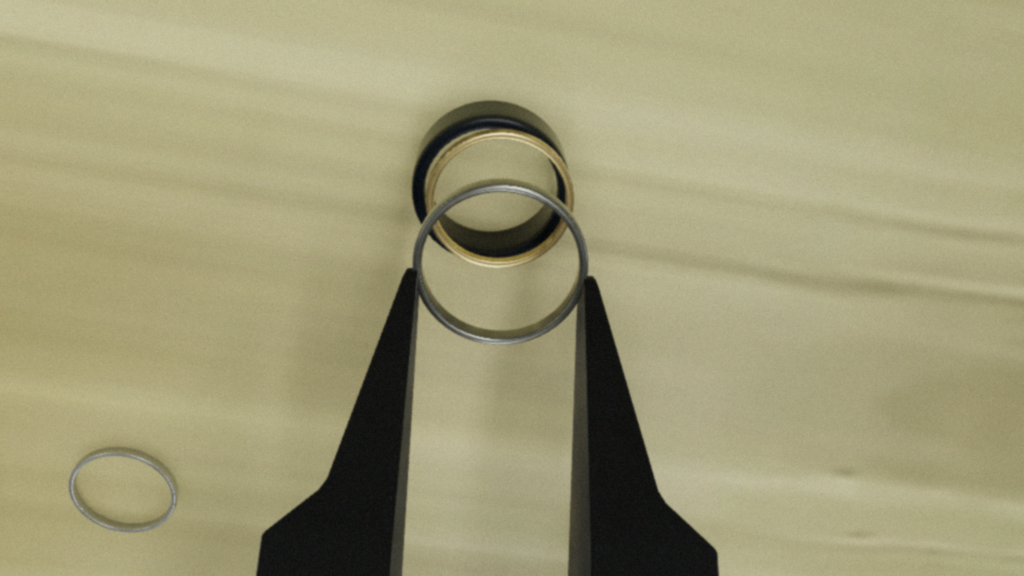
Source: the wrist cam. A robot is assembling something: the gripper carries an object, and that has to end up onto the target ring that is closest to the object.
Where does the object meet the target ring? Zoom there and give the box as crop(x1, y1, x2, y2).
crop(380, 20, 750, 390)
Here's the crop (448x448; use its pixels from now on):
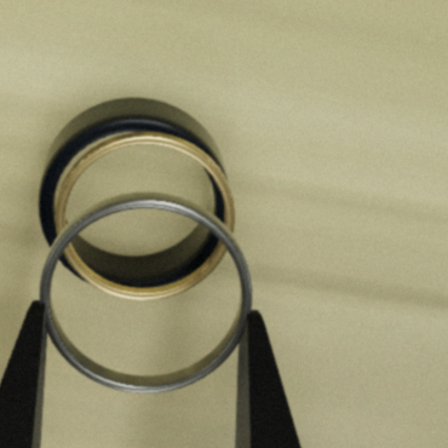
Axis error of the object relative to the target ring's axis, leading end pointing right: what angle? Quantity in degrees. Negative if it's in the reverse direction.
+1
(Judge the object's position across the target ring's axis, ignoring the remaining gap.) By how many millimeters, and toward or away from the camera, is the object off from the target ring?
3 mm toward the camera.
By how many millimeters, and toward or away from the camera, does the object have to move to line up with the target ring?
3 mm away from the camera.
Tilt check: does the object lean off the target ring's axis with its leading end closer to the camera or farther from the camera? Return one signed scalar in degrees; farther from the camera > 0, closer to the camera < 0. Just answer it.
+5
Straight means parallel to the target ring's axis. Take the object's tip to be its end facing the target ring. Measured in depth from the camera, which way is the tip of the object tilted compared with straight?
Away from the camera
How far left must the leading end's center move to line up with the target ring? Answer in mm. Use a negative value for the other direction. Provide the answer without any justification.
0
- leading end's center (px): (145, 290)
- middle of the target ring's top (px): (145, 221)
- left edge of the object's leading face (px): (41, 295)
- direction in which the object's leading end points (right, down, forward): [-0.01, -0.42, 0.91]
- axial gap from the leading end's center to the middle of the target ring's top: 23 mm
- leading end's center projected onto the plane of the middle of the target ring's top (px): (141, 200)
